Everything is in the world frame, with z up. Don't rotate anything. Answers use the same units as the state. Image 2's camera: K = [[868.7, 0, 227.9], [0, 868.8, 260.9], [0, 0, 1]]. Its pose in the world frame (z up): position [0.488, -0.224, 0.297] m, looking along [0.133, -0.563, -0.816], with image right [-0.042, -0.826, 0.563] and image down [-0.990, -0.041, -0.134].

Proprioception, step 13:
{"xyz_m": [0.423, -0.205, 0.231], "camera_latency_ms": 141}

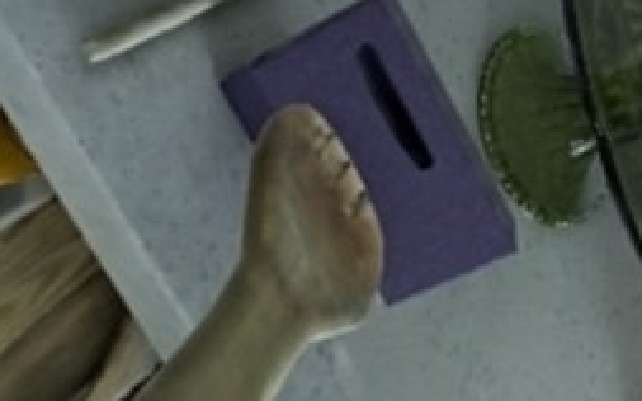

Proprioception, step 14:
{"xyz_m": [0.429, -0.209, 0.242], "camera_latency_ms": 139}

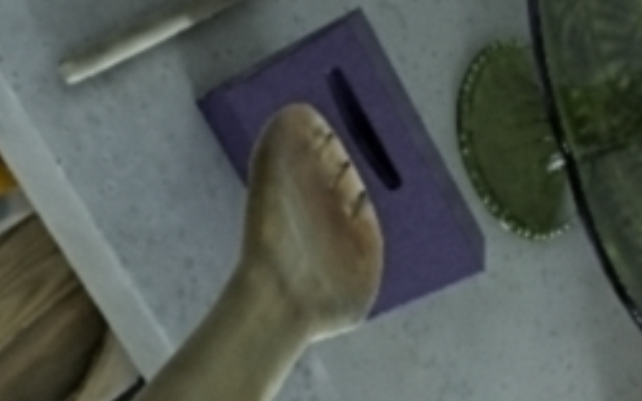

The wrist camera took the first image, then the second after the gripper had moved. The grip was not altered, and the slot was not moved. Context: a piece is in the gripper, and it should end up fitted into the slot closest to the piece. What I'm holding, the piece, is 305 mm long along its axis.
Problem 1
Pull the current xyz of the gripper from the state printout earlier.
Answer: [0.429, -0.209, 0.242]
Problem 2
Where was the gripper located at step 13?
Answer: [0.423, -0.205, 0.231]
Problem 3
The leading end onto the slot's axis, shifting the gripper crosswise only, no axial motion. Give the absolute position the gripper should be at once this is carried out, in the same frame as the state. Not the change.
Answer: [0.430, -0.209, 0.243]
